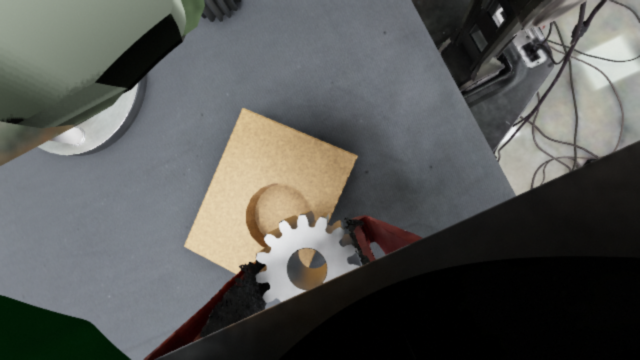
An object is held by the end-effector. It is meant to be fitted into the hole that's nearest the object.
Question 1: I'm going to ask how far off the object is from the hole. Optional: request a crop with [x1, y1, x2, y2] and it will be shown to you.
[150, 60, 450, 360]
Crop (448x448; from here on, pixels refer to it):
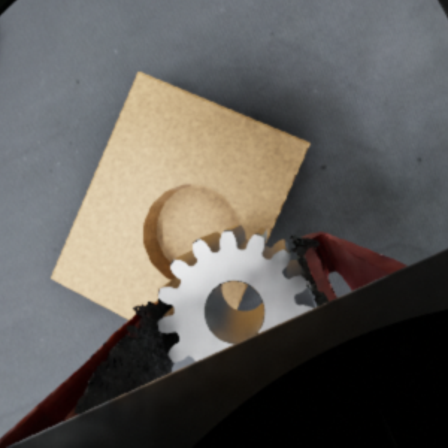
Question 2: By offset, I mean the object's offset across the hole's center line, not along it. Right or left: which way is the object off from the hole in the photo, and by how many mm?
Right, 29.3 mm
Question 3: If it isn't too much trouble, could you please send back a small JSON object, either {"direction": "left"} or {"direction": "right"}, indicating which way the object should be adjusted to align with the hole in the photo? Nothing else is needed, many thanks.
{"direction": "left"}
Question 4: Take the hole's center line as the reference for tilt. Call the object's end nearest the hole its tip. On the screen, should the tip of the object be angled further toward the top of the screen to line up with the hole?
Yes
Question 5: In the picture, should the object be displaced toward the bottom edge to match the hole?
No
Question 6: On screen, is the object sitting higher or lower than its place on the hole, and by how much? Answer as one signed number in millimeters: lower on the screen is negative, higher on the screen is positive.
-12.6 mm
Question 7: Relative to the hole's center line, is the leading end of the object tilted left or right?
Left
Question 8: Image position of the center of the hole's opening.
(190, 234)
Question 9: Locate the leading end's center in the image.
(244, 287)
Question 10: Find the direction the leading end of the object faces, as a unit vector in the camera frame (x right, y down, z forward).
[0.07, 0.09, 0.99]
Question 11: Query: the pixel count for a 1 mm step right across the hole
2.1
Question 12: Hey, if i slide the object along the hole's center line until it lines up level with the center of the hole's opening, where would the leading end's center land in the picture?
(255, 264)
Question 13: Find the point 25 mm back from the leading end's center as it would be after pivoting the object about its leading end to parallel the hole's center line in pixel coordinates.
(230, 318)
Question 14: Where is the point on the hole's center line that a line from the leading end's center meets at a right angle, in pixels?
(162, 248)
